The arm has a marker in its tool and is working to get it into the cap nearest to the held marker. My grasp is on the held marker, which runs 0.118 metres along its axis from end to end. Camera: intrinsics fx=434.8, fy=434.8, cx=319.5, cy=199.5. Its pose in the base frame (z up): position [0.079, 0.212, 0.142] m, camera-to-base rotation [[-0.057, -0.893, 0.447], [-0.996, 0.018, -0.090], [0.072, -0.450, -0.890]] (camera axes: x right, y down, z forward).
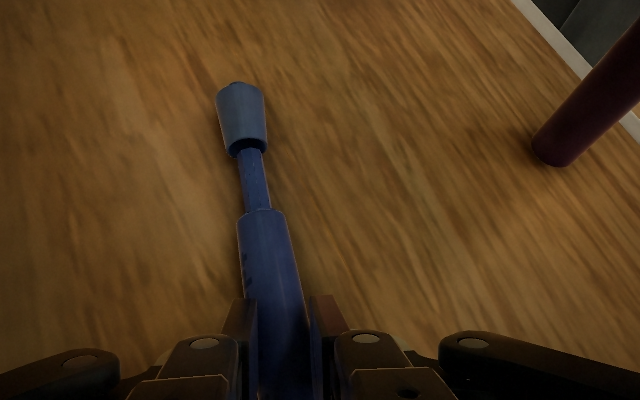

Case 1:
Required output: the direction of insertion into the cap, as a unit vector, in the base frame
[0.99, 0.15, 0.00]

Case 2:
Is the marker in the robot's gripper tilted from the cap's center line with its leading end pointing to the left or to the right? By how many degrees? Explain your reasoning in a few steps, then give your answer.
Leading end at (249, 154)
50 mm back along its center line: (272, 288)
If it were straight, that would be at (270, 289)
The difference has a component of 1.7 px to the right
At about 3.25 px/mm, that's 1.7 / 3.25 = 0.5 mm
Its rear end leans asin(0.5 / 50) = 1° that way, so its leading end points to the left
Final answer: left, 1°

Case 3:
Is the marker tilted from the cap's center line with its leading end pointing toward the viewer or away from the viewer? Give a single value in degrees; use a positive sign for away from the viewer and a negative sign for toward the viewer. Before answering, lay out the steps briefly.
If it were straight, the marker would be seen about 57° from end-on
It's seen about 56° from end-on
Its rear end leans 57 - 56 = 1° toward the viewer, so its leading end points away from the viewer
Final answer: 1

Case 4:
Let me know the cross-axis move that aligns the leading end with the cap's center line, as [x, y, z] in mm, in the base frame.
[-0.1, 0.5, 1.5]

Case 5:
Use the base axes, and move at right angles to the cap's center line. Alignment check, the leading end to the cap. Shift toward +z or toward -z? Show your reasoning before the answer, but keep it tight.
Move to the right ≈ -0.4 mm, along [0.15, -0.99, 0.01]
Move away from the viewer ≈ -1.6 mm, along [0.00, -0.01, -1.00]
z: -0.4 × 0.01 + -1.6 × -1.0 = 1.6 mm
Final answer: +z

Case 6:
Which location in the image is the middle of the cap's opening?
(247, 149)

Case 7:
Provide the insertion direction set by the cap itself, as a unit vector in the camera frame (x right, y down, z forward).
[-0.20, -0.88, 0.43]

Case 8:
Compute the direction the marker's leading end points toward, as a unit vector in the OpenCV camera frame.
[-0.21, -0.87, 0.44]

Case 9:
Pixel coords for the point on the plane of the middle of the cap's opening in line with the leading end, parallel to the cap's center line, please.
(248, 151)
